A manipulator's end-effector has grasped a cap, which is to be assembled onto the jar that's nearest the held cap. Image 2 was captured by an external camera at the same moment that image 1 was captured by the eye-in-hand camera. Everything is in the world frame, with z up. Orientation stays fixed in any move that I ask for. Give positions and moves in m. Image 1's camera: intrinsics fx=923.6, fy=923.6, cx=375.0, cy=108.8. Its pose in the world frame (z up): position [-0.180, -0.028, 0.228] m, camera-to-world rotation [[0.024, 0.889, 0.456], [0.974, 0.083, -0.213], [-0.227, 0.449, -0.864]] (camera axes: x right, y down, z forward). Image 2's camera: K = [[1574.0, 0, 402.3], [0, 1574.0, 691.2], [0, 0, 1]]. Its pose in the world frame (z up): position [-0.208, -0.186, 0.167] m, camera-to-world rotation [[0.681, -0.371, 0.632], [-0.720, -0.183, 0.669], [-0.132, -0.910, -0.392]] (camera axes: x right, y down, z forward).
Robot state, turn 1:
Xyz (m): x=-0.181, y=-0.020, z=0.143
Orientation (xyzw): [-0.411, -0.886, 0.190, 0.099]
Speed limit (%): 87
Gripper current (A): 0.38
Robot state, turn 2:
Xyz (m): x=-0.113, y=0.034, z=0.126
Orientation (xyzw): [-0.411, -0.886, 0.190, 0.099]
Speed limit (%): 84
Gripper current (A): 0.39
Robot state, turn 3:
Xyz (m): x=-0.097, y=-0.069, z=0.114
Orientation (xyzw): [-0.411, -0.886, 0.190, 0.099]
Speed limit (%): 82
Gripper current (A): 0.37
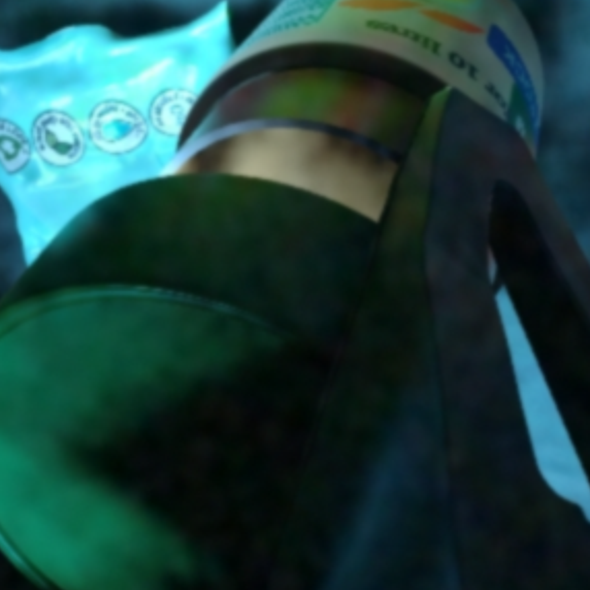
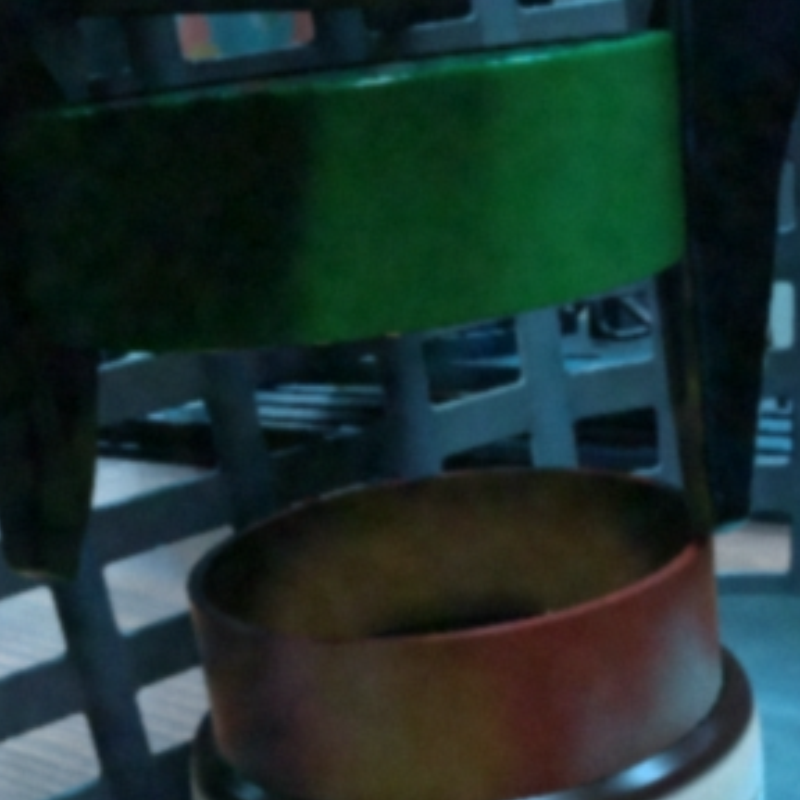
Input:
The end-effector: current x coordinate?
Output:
-0.097
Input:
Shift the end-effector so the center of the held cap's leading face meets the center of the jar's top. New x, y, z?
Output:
x=-0.092, y=-0.072, z=0.084
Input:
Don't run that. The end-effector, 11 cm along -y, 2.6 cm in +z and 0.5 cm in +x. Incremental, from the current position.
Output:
x=0.005, y=-0.110, z=0.026
